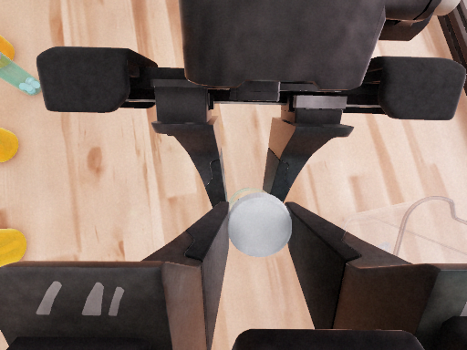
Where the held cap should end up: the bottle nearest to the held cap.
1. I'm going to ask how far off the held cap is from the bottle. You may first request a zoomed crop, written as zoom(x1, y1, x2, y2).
zoom(190, 160, 310, 280)
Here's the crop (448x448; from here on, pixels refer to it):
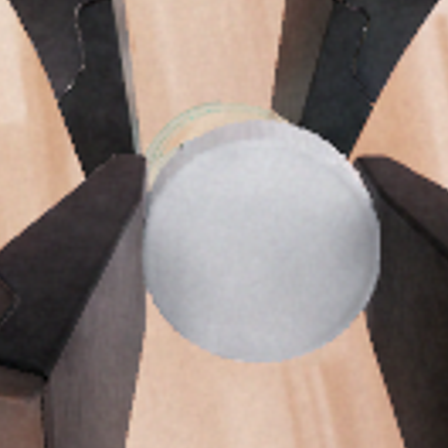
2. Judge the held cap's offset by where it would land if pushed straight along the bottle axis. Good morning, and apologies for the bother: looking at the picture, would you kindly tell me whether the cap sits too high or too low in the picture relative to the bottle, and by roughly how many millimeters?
Too low, by 4.0 mm
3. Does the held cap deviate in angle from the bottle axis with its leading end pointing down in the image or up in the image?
Up
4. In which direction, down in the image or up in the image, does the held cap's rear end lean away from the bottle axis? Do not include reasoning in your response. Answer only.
Down
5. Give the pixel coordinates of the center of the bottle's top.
(235, 194)
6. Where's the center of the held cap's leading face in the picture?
(256, 229)
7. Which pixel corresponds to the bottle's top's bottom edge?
(236, 289)
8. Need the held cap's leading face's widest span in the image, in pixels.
231 px
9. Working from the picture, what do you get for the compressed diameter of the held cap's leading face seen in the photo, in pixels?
215 px
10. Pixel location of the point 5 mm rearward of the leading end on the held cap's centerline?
(259, 248)
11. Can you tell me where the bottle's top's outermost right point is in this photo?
(326, 194)
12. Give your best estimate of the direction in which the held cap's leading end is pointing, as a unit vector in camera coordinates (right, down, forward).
[0.03, -0.22, 0.98]
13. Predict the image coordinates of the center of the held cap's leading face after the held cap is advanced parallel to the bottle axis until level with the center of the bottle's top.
(245, 227)
